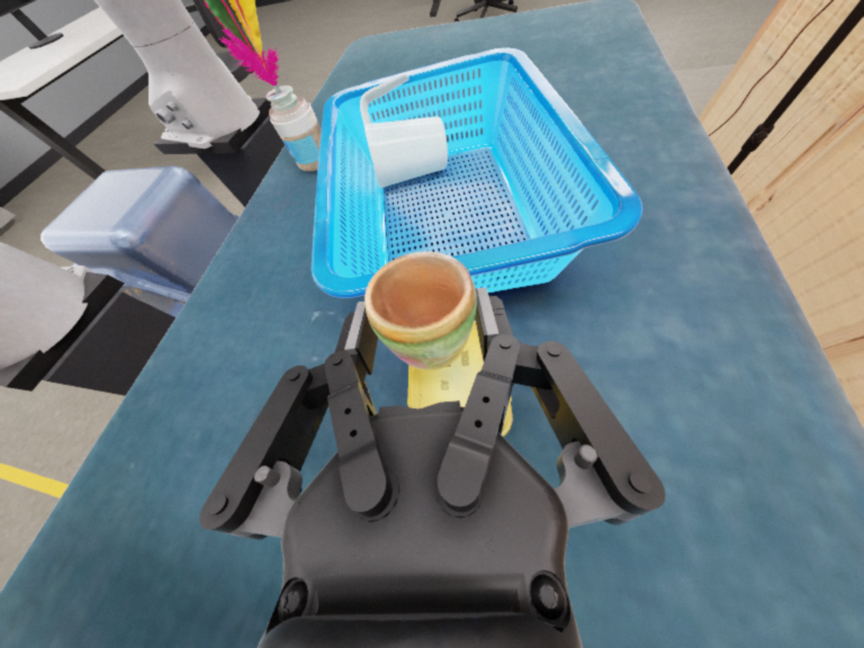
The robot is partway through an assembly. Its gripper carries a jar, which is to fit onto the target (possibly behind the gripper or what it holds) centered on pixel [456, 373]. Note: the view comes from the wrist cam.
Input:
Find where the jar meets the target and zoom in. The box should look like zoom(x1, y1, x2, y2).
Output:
zoom(320, 260, 560, 500)
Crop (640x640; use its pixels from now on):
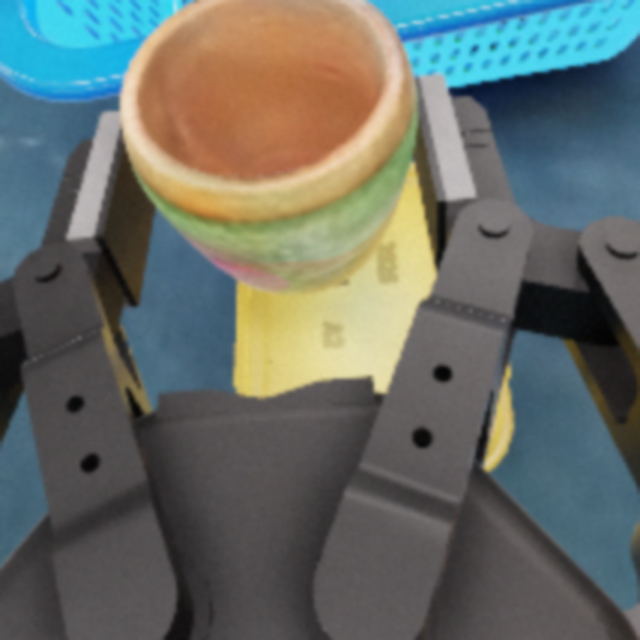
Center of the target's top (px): [364, 303]
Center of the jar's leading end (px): [298, 216]
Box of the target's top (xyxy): [242, 161, 508, 470]
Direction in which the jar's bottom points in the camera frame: [0.14, 0.58, 0.80]
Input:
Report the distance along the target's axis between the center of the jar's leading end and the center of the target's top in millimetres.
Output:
Unclear from this far: roughly 21 to 42 mm. A closer look would help.
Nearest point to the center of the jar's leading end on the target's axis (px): [356, 267]
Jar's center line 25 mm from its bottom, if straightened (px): [282, 171]
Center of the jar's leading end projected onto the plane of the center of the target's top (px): [313, 257]
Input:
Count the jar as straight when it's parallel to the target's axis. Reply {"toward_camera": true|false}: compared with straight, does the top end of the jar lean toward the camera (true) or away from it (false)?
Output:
{"toward_camera": false}
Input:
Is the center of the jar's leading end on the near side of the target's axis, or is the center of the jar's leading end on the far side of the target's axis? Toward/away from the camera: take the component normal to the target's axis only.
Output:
Far side
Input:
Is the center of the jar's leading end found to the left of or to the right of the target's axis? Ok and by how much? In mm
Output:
10.3 mm left
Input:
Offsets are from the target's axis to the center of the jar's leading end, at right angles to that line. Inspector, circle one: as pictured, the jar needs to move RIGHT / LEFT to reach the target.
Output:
Right
